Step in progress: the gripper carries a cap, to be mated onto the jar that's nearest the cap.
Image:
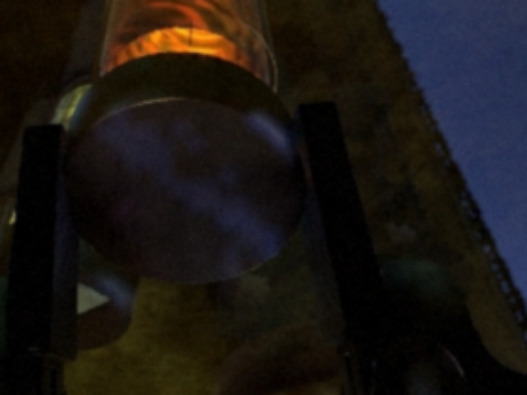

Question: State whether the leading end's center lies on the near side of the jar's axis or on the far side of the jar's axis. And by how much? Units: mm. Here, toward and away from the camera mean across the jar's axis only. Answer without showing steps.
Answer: far side, 1 mm
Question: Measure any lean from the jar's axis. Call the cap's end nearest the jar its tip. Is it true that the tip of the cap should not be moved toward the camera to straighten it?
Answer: No
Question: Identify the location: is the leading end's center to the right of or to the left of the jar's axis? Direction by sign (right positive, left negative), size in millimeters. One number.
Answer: 0
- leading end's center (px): (180, 151)
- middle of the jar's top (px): (181, 122)
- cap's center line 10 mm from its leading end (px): (179, 186)
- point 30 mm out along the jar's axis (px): (173, 241)
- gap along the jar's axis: 8 mm
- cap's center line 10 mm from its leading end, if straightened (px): (177, 190)
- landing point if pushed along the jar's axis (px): (182, 124)
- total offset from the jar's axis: 1 mm
